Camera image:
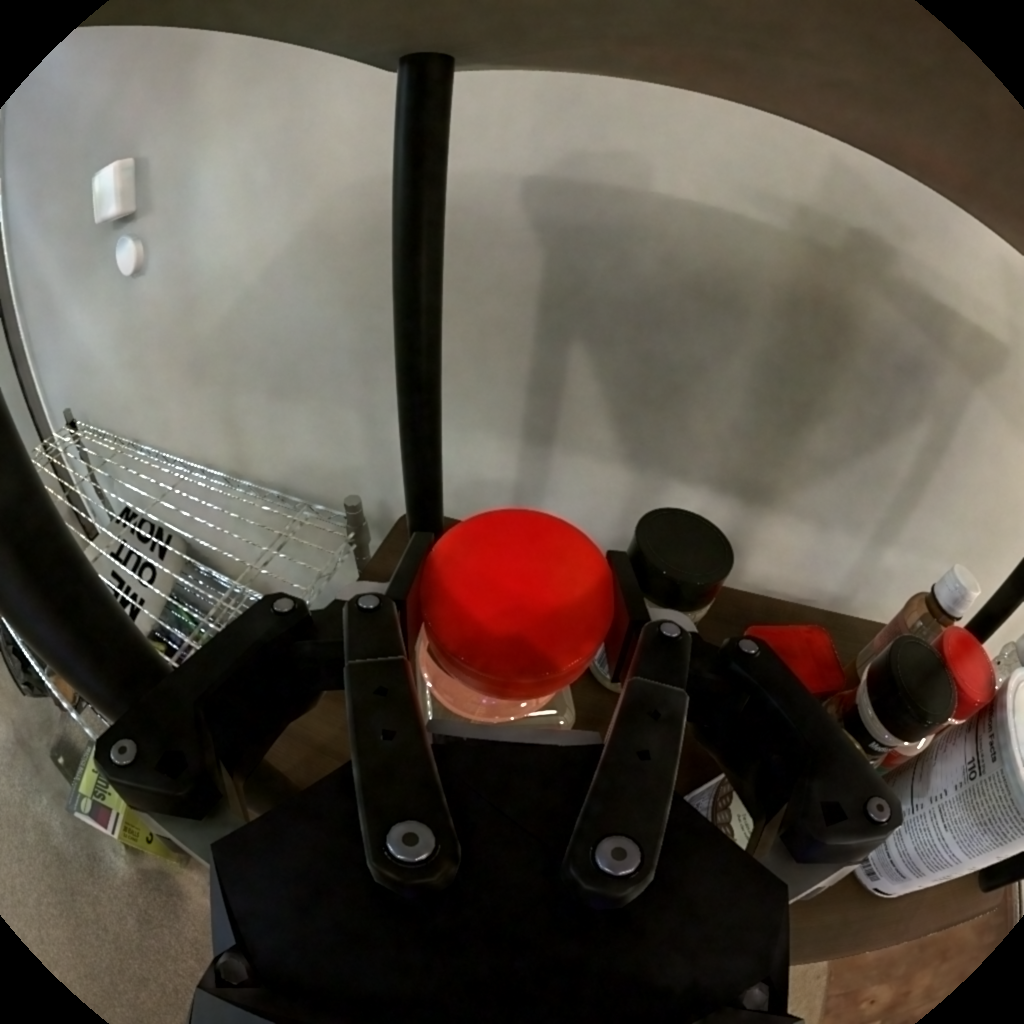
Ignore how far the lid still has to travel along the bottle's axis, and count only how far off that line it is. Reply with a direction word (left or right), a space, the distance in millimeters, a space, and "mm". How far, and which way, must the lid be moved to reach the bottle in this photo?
left 5.3 mm
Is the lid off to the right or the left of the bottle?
It's off to the right.
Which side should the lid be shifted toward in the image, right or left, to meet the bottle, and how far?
Left, 5.3 mm
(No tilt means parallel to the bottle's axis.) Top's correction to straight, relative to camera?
9° away from the camera.
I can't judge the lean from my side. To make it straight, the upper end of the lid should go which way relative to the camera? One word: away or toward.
away
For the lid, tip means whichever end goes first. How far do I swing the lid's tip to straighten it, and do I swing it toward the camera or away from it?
9°, toward the camera
